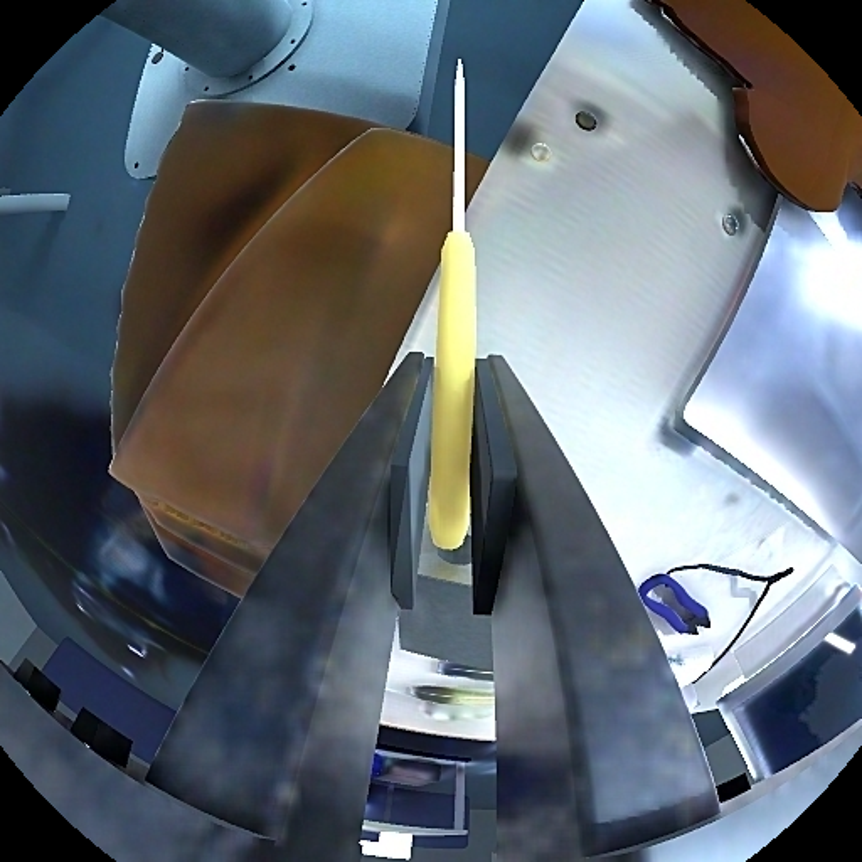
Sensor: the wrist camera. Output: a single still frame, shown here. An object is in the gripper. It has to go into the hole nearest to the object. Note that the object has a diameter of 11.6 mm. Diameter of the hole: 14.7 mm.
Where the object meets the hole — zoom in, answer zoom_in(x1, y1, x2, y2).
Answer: zoom_in(370, 360, 590, 580)
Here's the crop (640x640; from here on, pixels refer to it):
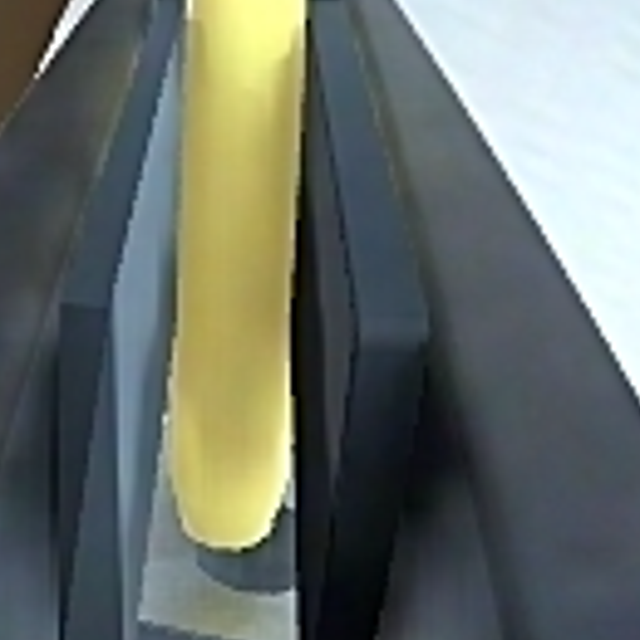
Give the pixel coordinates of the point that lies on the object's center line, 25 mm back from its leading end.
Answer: (235, 325)
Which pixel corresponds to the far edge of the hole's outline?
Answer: (263, 501)
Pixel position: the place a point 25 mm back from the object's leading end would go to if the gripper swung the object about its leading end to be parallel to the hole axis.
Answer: (238, 329)
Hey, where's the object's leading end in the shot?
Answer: (226, 534)
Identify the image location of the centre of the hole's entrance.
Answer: (260, 545)
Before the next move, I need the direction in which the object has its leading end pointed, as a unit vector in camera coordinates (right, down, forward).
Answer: [-0.01, 0.92, 0.40]
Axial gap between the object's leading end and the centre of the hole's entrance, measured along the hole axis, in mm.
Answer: 3.2 mm
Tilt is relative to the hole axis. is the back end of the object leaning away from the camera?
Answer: yes
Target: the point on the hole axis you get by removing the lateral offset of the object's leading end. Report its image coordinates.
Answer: (262, 523)
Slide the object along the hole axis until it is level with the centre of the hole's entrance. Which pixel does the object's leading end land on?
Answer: (224, 556)
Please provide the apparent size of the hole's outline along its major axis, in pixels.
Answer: 139
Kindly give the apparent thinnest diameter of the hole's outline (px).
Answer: 92
